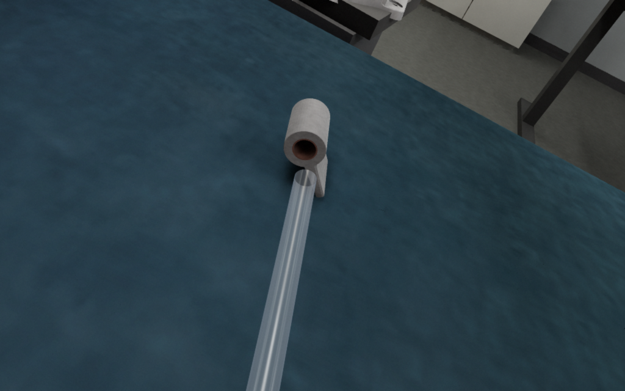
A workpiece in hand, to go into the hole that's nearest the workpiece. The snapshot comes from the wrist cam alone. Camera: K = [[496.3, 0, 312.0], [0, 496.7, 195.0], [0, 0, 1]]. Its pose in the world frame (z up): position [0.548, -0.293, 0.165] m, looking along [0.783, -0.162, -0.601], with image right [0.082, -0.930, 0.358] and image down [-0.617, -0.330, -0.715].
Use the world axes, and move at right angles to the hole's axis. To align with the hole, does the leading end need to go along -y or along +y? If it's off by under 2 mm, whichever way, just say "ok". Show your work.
Move right ≈ -2.7 mm, along [0.00, -0.98, 0.22]
Move farther from the camera ≈ -2.9 mm, along [0.00, -0.22, -0.98]
y: -2.7 × -0.98 + -2.9 × -0.22 = 3.3 mm
Answer: +y

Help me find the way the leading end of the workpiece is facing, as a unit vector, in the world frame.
[1.00, -0.01, 0.10]

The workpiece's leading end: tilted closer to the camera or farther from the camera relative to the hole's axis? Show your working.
If it were straight, the workpiece would be seen about 37° from end-on
It's seen about 42° from end-on
Its tail end leans 42 - 37 = 5° farther from the camera, so its leading end points closer to the camera
Answer: Closer

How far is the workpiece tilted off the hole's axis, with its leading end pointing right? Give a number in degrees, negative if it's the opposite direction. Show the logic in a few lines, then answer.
Leading end at (305, 178)
50 mm back along its center line: (289, 257)
If it were straight, that would be at (294, 250)
The difference has a component of 3.3 px left
At about 2.44 px/mm, that's 3.3 / 2.44 = 1.4 mm
Its tail end leans asin(1.4 / 50) = 2° that way, so its leading end points right
Answer: 2

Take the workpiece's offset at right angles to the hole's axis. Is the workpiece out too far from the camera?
Yes

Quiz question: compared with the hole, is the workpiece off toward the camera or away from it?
Away from it

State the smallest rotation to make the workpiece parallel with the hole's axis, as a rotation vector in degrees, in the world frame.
[0, 5, 0]
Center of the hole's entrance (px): (304, 149)
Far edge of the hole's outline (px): (303, 158)
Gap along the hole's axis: 20.1 mm
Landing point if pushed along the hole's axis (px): (309, 155)
